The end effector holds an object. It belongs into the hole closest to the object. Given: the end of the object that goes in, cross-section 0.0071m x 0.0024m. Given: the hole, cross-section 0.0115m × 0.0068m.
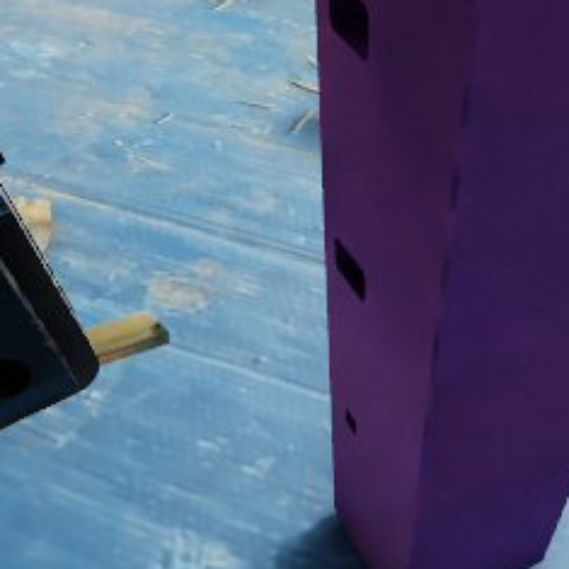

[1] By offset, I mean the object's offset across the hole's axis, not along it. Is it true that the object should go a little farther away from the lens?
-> No
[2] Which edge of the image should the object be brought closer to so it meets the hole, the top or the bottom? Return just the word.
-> bottom
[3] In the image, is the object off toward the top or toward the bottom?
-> Top
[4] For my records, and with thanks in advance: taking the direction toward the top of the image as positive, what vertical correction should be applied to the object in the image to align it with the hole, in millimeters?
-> -1.0 mm
